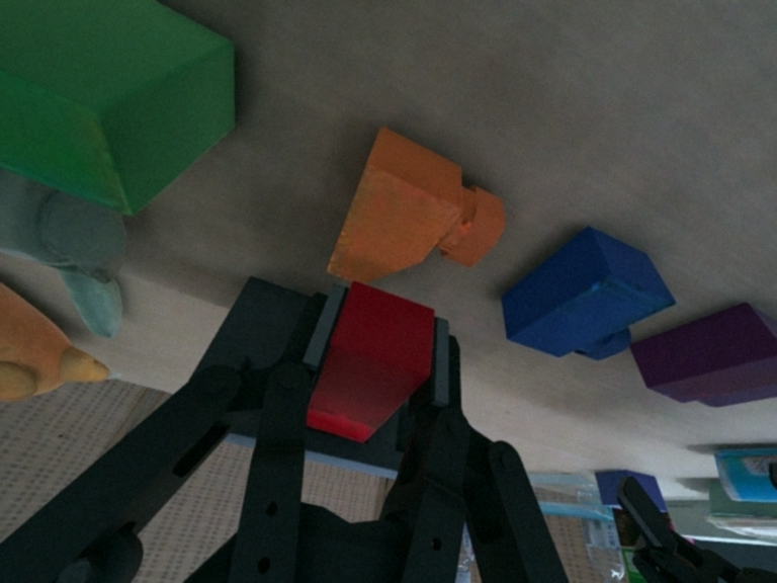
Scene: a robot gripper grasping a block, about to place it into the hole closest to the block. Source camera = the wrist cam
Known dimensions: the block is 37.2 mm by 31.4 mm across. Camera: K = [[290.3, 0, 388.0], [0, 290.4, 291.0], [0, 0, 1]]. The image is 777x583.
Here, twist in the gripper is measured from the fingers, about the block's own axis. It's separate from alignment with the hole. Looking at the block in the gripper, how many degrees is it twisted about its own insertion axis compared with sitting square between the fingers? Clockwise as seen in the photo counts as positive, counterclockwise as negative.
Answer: 2°
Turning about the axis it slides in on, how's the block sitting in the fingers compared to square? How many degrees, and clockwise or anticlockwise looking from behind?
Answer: 2 degrees clockwise
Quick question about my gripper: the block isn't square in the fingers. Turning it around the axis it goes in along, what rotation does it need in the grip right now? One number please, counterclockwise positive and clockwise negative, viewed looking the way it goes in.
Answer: 2°
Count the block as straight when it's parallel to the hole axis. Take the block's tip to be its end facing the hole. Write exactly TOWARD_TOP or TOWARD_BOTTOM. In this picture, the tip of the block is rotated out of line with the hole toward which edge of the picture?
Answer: TOWARD_BOTTOM
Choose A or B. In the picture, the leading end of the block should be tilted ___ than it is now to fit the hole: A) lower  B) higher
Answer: B
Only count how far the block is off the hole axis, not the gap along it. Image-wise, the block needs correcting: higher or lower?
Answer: Higher
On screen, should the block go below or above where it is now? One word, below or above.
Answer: above
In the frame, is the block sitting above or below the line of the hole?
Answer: Below
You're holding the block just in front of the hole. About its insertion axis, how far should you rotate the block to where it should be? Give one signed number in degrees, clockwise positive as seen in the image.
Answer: -3°
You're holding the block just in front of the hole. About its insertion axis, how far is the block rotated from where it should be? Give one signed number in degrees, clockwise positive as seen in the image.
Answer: +3°
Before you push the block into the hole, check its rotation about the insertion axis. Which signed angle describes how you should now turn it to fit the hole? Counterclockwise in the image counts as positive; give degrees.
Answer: +3°
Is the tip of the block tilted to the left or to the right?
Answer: The tip is tilted to the right.
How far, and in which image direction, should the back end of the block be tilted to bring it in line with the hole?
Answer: 4° to the right
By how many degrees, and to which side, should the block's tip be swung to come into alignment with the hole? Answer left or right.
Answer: 4 degrees, left
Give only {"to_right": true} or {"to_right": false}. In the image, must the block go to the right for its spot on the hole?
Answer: {"to_right": true}
